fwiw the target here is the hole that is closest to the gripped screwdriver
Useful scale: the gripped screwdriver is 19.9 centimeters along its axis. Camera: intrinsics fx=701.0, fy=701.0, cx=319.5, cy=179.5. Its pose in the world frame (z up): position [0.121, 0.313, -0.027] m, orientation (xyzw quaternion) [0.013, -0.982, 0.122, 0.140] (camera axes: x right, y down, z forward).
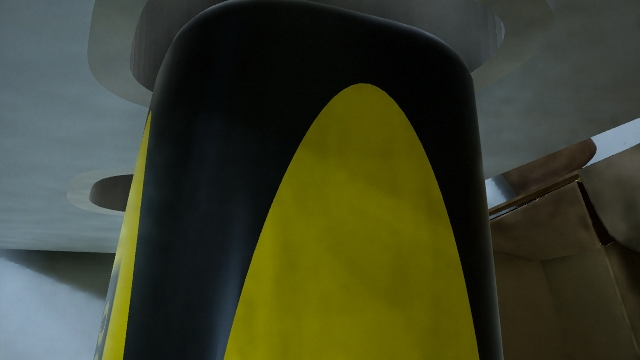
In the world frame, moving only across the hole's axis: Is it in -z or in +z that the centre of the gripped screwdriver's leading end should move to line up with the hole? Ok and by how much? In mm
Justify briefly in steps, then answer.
Move right ≈ -0.1 mm, along [-0.96, 0.00, 0.27]
Move away from the camera ≈ 2.0 mm, along [-0.27, 0.00, -0.96]
z: -0.1 × 0.27 + 2.0 × -0.96 = -1.9 mm
=> -z, 1.9 mm

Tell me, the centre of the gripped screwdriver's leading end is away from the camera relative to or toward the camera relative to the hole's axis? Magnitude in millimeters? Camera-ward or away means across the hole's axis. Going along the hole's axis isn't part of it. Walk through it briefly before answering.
Leading end at (310, 52), hole at (308, 61)
Gap along the axis ≈ 0.2 mm
Pushed straight in, it lands at (310, 50)
Its miss has a component of 10.8 px toward the camera
Scale that way ≈ 5.32 px/mm
Offset = 10.8 / 5.32 = 2.0 mm
=> toward, 2.0 mm

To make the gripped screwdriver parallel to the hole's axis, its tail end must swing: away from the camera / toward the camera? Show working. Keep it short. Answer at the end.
If it were straight, the gripped screwdriver would be seen about 66° from end-on
It's seen about 64° from end-on
Its tail end leans 66 - 64 = 2° toward the camera, so its leading end points away from the camera
=> away

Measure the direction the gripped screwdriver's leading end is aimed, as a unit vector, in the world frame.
[-0.07, -1.00, -0.02]

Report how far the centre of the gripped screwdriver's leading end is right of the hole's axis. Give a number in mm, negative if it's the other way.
0.1

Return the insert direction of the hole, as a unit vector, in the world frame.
[0.00, -1.00, 0.00]

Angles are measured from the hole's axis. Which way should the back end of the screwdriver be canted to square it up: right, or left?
It should be canted right.

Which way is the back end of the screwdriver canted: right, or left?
It's canted left.

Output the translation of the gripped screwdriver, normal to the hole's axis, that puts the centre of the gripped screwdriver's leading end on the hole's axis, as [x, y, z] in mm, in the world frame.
[-0.4, 0.0, -2.0]

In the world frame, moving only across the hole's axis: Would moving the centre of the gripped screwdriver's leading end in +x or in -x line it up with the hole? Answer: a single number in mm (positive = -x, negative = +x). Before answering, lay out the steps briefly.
Move right ≈ -0.1 mm, along [-0.96, 0.00, 0.27]
Move away from the camera ≈ 2.0 mm, along [-0.27, 0.00, -0.96]
x: -0.1 × -0.96 + 2.0 × -0.27 = -0.4 mm
=> 0.4

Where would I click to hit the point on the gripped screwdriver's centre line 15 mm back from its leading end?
(297, 246)

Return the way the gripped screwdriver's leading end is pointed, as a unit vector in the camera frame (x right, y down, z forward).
[0.05, -0.96, 0.28]

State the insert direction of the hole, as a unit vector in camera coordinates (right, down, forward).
[-0.01, -0.97, 0.24]

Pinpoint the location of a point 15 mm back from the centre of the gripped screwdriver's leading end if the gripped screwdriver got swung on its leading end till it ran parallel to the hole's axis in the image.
(311, 247)
